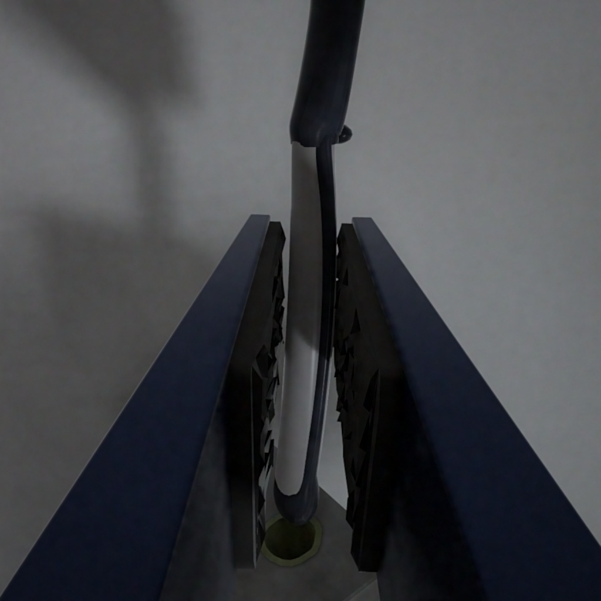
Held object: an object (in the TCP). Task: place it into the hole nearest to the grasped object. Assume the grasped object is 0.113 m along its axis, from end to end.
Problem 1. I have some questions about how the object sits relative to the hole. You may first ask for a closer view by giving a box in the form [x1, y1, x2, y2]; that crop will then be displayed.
[200, 380, 420, 600]
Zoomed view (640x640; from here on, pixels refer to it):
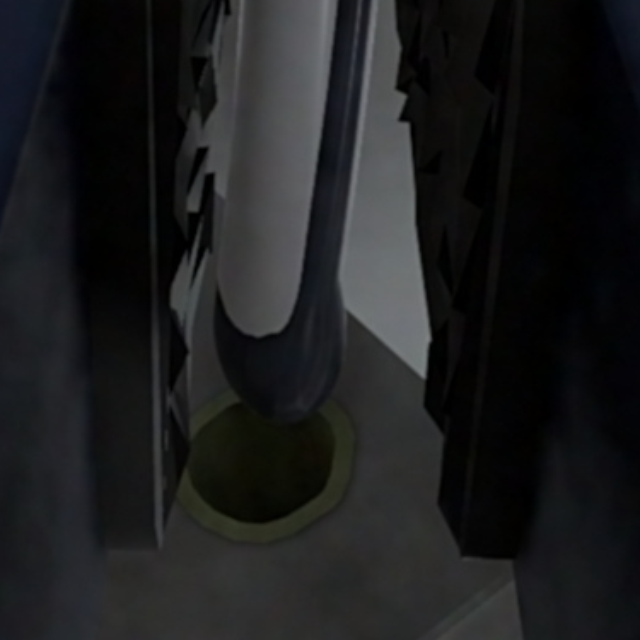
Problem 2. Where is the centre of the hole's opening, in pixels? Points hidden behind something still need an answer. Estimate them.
[261, 456]
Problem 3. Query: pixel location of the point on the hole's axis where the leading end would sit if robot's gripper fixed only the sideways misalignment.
[245, 386]
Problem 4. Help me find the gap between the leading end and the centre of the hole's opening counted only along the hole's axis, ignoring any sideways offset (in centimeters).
0.7
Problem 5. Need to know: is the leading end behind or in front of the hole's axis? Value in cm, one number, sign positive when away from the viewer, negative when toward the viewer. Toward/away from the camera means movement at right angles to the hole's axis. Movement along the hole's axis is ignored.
0.0
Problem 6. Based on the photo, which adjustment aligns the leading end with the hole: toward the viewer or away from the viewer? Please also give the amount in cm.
0.0 cm
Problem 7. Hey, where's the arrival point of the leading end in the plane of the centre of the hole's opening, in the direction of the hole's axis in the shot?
[290, 453]
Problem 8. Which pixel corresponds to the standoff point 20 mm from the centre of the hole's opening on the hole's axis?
[216, 253]
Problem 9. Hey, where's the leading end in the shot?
[276, 383]
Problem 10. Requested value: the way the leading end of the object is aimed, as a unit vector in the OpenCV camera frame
[-0.05, 0.91, 0.41]
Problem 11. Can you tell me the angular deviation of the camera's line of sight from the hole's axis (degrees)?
45
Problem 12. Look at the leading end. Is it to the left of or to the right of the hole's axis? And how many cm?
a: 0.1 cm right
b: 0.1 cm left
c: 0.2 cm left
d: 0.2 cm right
d
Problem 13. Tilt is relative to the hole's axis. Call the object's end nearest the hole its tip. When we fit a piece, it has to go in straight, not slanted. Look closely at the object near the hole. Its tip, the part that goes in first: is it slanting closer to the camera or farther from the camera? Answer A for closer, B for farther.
B
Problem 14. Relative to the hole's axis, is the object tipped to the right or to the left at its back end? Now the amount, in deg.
11 degrees right
